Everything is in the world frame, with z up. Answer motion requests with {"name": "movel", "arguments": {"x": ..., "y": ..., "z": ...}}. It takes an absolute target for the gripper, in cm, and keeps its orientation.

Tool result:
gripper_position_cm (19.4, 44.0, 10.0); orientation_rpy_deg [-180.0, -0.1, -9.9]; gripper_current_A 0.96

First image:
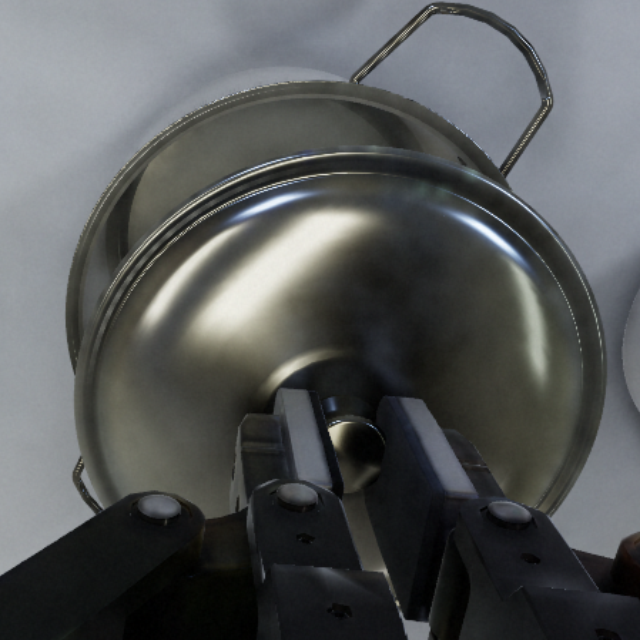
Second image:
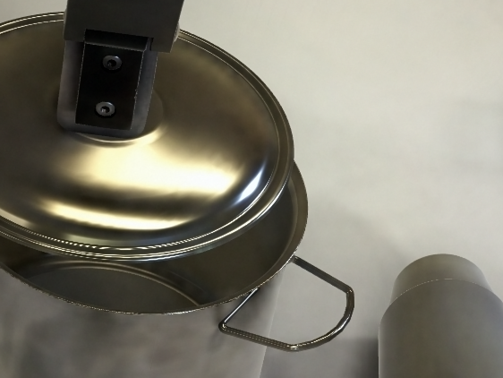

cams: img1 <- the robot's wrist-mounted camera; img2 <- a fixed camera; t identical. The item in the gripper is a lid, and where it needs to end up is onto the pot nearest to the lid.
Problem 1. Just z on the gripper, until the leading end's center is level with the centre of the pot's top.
{"name": "movel", "arguments": {"x": 19.4, "y": 44.0, "z": 7.8}}
